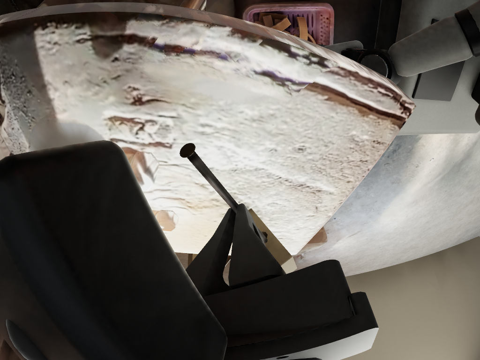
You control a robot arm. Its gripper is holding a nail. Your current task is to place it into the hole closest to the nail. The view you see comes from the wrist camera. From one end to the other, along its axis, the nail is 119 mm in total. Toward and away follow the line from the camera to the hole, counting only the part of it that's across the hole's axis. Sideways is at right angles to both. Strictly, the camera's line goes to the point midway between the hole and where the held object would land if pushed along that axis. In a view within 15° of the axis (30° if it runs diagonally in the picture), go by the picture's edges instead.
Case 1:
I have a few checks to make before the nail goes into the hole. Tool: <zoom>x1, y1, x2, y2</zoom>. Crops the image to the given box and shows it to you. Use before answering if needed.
<zoom>210, 190, 310, 290</zoom>
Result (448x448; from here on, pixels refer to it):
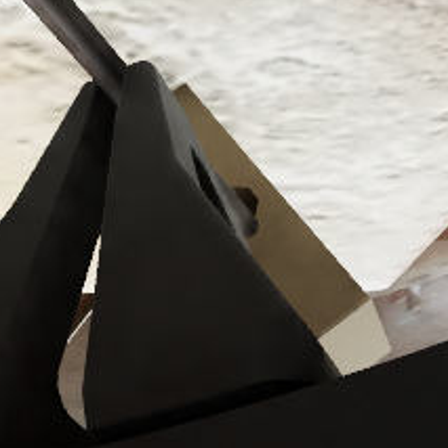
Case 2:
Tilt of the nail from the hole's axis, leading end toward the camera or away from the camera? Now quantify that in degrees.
0°
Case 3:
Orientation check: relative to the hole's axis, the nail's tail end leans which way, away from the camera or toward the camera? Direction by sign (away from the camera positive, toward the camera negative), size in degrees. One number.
0
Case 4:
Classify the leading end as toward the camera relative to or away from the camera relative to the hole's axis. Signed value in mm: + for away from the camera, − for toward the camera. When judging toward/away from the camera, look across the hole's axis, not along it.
-8
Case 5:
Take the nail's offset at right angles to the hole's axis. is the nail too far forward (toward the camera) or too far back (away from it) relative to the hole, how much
too far forward, 8 mm
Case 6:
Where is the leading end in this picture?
x=246, y=227
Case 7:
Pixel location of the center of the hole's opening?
x=236, y=205
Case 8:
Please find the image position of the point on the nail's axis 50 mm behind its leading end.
x=143, y=110
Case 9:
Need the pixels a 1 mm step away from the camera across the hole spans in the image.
4.4
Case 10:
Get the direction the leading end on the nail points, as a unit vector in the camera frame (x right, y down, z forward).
[0.40, 0.56, 0.72]
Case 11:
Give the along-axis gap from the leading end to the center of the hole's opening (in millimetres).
4 mm
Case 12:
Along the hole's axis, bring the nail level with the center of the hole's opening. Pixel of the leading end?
x=251, y=236
